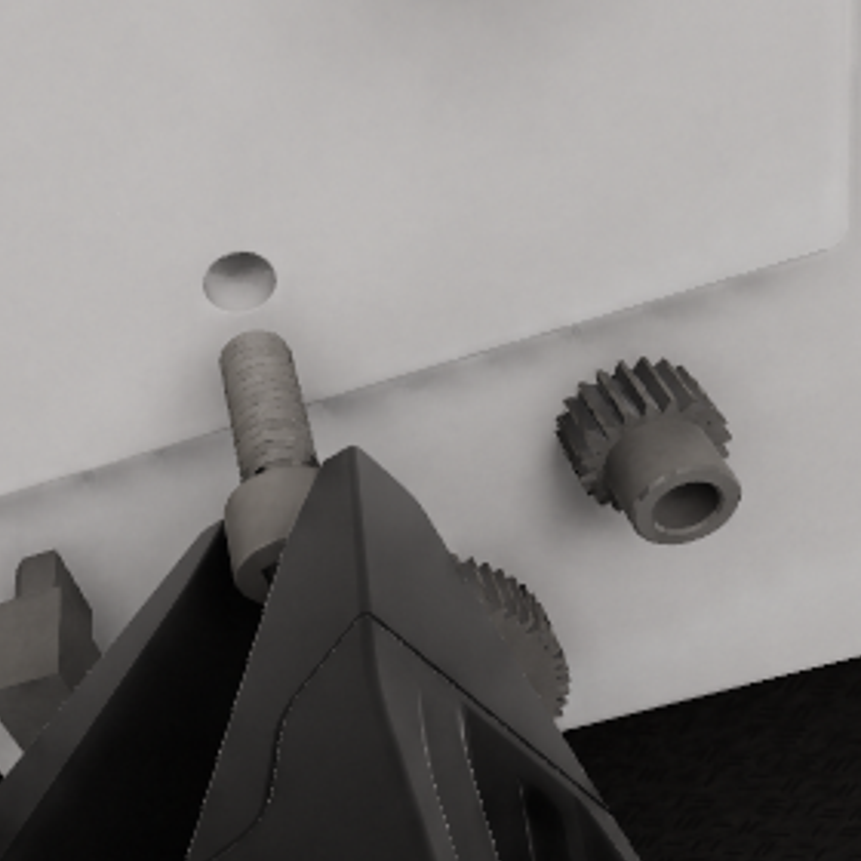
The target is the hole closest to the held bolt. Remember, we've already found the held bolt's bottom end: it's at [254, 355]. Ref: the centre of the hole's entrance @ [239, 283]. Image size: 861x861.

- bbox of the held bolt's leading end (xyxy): [219, 330, 290, 379]
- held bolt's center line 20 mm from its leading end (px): [286, 500]
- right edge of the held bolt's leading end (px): [290, 348]
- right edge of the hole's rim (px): [275, 276]
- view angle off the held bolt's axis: 48 degrees
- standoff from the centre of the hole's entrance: 15 mm
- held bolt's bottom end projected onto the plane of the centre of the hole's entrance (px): [239, 283]
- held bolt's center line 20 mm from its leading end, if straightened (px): [280, 478]
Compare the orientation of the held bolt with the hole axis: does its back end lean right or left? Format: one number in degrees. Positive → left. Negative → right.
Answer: 0
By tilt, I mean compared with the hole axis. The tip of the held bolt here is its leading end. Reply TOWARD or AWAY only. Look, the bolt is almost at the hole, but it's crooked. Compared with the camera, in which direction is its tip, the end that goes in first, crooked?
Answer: TOWARD
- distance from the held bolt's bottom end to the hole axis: 0 mm
